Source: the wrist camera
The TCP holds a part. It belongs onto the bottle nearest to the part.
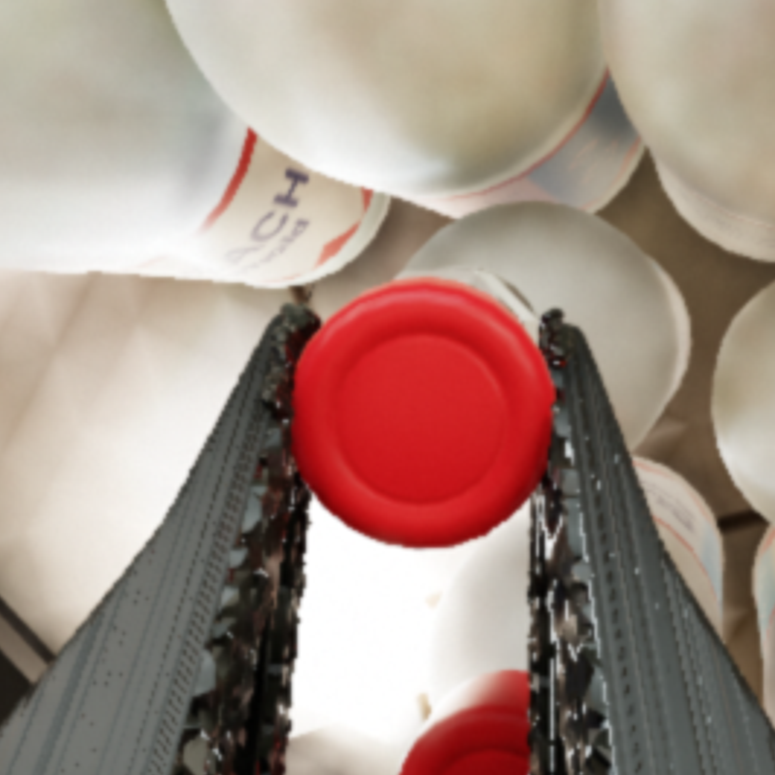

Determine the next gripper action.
Swing the part's tail end 6° up in the image and 13° away from the camera, pivoting on its leading end. Move the part 5 mm up in the image. Then slide it straight on.
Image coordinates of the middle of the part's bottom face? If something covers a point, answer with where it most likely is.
[424, 401]
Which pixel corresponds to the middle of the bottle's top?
[437, 358]
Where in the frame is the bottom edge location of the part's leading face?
[449, 522]
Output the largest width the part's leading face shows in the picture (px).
251
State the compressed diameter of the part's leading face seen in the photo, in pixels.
247
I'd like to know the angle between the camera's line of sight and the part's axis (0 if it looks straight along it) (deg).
8
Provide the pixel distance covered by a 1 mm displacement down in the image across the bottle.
7.9
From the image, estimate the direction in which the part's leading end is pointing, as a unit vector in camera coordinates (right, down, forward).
[0.00, -0.09, 1.00]
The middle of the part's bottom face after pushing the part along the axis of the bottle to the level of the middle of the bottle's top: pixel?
[447, 395]
